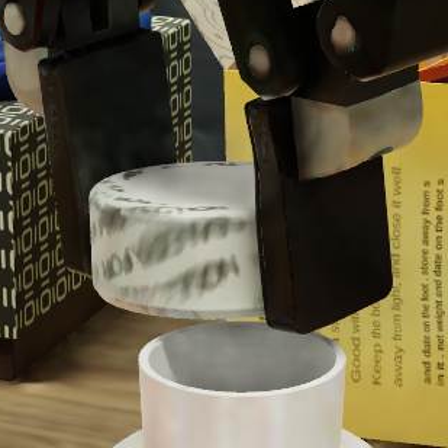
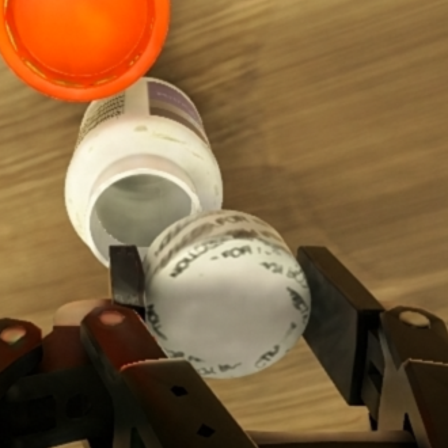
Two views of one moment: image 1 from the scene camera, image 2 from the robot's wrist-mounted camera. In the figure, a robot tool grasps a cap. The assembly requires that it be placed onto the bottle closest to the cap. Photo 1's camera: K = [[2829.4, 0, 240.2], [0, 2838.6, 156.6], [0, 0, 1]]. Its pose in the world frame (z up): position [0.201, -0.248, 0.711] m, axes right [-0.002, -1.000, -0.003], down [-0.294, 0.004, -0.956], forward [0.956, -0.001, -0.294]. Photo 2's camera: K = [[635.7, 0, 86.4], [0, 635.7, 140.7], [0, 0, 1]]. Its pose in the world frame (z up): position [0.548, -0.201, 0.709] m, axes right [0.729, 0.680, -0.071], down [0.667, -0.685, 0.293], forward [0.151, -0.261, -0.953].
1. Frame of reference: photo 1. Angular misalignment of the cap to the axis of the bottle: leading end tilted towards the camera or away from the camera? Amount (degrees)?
towards, 5°
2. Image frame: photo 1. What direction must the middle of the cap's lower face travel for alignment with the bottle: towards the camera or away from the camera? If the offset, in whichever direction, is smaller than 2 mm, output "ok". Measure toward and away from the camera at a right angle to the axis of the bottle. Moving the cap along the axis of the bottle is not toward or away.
towards
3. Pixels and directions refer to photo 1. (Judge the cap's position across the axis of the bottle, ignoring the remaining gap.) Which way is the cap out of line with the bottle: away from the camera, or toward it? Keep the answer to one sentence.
It is out of line away from the camera.
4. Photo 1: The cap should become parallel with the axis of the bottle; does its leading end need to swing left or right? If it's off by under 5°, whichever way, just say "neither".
neither
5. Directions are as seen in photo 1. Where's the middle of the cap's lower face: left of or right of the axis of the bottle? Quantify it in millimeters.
left, 4.0 mm
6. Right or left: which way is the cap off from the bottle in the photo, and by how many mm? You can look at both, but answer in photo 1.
Left, 4.0 mm
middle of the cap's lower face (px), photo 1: (216, 290)
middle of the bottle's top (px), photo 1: (242, 356)
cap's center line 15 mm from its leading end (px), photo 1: (214, 197)
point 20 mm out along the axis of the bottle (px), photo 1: (242, 229)
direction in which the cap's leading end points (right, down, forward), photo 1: [0.01, 0.98, 0.21]
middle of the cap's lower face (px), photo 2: (215, 274)
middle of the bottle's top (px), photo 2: (143, 225)
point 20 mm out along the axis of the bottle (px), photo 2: (145, 262)
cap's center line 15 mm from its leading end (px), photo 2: (226, 308)
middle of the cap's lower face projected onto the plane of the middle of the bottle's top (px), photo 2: (213, 268)
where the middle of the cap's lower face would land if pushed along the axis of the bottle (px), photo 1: (216, 307)
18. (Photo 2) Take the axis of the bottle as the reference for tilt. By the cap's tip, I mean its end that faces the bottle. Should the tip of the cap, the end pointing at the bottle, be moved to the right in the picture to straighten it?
Yes
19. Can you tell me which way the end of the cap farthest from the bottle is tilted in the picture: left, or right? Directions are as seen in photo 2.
Right
